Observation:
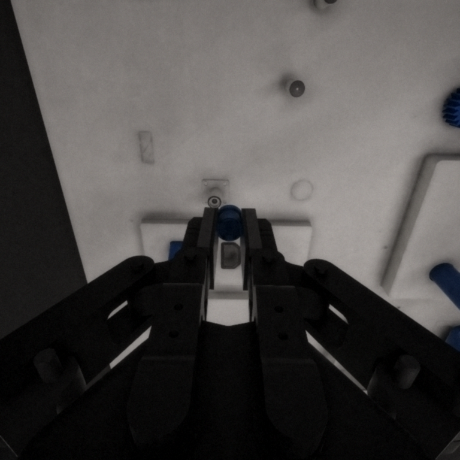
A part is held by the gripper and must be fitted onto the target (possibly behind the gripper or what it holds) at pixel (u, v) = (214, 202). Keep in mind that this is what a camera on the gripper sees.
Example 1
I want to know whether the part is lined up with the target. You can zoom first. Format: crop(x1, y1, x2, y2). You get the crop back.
crop(180, 160, 280, 260)
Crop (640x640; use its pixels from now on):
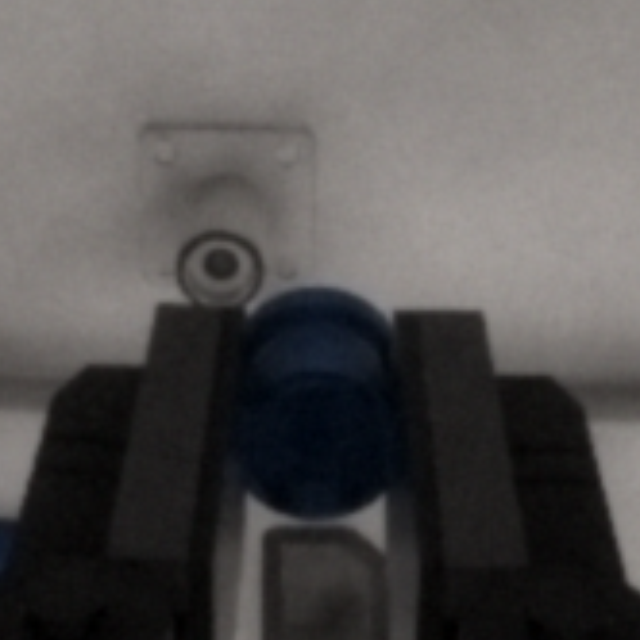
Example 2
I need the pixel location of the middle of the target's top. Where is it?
x=219, y=273
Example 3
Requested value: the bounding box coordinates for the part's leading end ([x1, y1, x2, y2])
[230, 284, 402, 436]
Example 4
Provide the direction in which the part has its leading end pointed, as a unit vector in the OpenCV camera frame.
[0.00, -0.49, 0.87]
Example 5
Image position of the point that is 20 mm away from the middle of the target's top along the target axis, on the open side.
x=209, y=369
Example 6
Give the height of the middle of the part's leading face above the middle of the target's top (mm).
25
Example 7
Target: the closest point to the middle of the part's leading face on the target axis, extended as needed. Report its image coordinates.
x=206, y=394
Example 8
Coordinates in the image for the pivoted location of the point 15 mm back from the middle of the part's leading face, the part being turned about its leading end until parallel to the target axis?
x=316, y=450
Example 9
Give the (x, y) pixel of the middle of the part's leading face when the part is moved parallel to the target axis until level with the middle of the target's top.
x=317, y=243
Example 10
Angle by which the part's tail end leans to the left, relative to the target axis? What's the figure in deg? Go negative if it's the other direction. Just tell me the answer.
0
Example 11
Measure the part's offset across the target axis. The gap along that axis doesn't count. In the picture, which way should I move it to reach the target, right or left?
left
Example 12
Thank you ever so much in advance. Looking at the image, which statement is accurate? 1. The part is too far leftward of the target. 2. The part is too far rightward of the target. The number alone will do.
2
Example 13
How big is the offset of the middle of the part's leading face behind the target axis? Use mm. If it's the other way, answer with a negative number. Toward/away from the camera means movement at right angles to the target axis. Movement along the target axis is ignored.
-4
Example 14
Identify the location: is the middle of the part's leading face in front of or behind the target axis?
In front
